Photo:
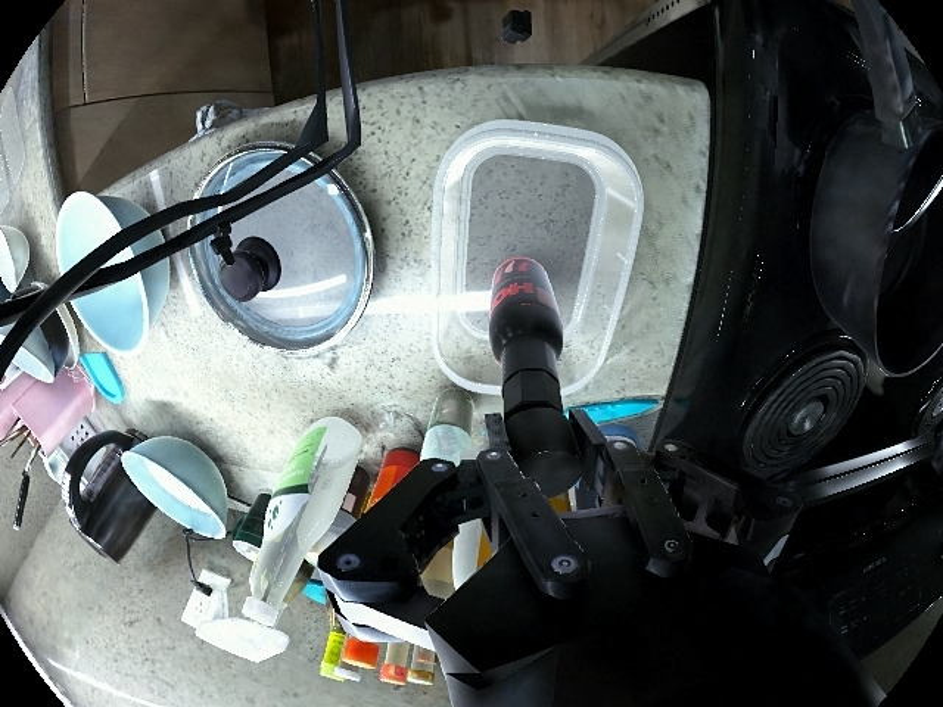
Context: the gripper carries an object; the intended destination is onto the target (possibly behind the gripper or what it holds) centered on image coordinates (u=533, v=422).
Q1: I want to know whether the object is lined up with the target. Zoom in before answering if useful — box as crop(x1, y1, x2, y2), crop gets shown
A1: crop(450, 360, 600, 510)
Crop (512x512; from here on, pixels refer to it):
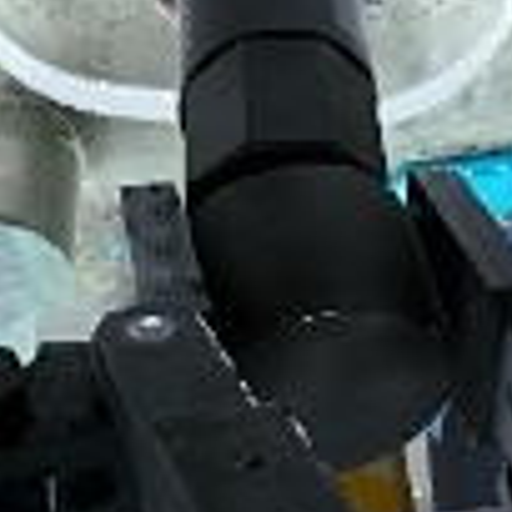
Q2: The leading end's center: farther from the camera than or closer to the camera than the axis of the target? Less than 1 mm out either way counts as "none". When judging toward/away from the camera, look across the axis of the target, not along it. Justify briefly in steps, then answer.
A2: Leading end at (290, 259), target at (286, 216)
Gap along the axis ≈ 3.3 mm
Pushed straight on, it lands at (288, 241)
Its miss has a component of 25.2 px farther from the camera
Scale that way ≈ 5.19 px/mm
Offset = 25.2 / 5.19 = 4.9 mm
Answer: farther
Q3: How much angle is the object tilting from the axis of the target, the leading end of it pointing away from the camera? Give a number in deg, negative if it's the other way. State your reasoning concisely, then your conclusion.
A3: Leading end at (290, 259)
20 mm back along its center line: (317, 369)
If it were straight, that would be at (296, 375)
The difference has a component of 2.7 px closer to the camera
At about 4.97 px/mm, that's 2.7 / 4.97 = 0.5 mm
Its tail end leans asin(0.5 / 20) = 1° that way, so its leading end points farther from the camera
Answer: 1
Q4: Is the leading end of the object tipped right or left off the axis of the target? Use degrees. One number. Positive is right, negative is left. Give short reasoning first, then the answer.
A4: Leading end at (290, 259)
20 mm back along its center line: (317, 369)
If it were straight, that would be at (296, 375)
The difference has a component of 21.1 px right
At about 8.1 px/mm, that's 21.1 / 8.1 = 2.6 mm
Its tail end leans asin(2.6 / 20) = 7° that way, so its leading end points left
Answer: -7
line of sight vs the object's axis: 45 degrees
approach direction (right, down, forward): [0.08, -0.55, 0.83]
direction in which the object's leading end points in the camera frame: [-0.04, -0.52, 0.86]
